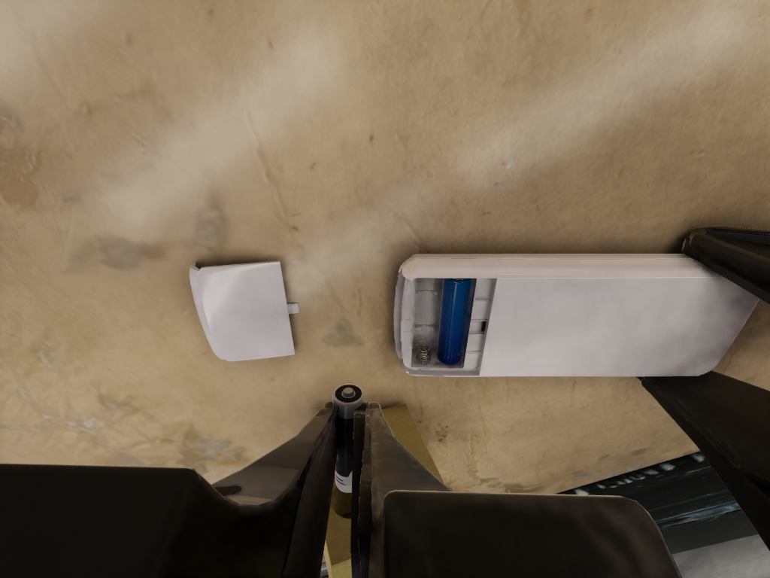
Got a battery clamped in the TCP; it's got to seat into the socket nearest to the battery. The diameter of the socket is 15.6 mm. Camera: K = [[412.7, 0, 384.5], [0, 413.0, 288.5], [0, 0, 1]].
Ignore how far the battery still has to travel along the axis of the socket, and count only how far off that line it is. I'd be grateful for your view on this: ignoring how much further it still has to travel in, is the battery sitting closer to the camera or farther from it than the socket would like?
closer

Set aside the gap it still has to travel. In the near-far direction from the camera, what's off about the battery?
It's too near the camera.

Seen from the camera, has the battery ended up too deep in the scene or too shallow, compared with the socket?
Too shallow

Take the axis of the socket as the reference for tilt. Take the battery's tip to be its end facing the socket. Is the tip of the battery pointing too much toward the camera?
Yes

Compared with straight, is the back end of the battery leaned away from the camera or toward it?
Away from the camera

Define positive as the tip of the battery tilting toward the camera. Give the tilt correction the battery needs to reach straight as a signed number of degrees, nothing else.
-8.1
